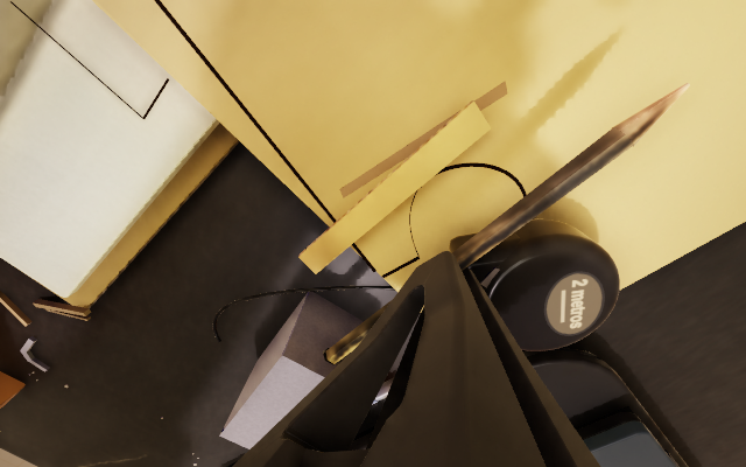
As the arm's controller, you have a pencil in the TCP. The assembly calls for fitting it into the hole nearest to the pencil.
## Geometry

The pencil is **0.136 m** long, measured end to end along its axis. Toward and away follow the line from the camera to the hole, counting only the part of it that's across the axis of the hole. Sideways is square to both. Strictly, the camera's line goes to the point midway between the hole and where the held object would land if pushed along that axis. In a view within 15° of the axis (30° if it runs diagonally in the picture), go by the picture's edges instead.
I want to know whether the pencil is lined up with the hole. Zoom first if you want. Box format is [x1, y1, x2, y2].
[290, 270, 410, 390]
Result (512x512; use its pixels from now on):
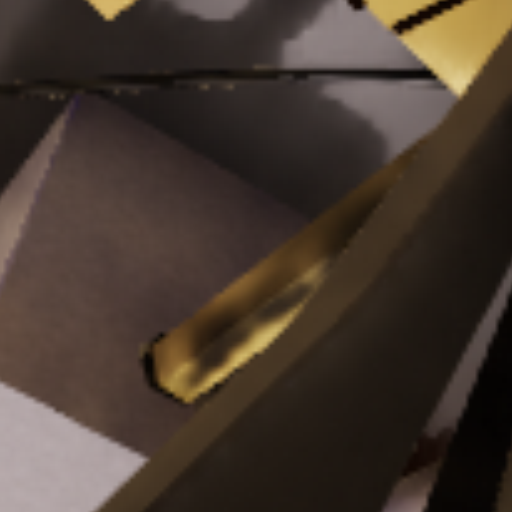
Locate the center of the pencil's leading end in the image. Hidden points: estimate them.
(180, 366)
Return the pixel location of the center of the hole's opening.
(173, 368)
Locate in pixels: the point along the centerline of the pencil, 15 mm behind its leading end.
(275, 294)
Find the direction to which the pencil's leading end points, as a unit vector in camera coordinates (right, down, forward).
[-0.65, 0.62, 0.44]
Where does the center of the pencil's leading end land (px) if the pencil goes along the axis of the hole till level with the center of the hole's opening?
(171, 376)
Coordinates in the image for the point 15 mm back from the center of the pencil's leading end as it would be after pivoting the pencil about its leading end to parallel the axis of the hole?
(263, 271)
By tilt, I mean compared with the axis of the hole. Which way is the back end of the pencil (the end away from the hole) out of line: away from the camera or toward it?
Toward it
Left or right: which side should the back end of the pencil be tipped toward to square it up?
Left
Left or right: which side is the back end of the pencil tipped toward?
Right
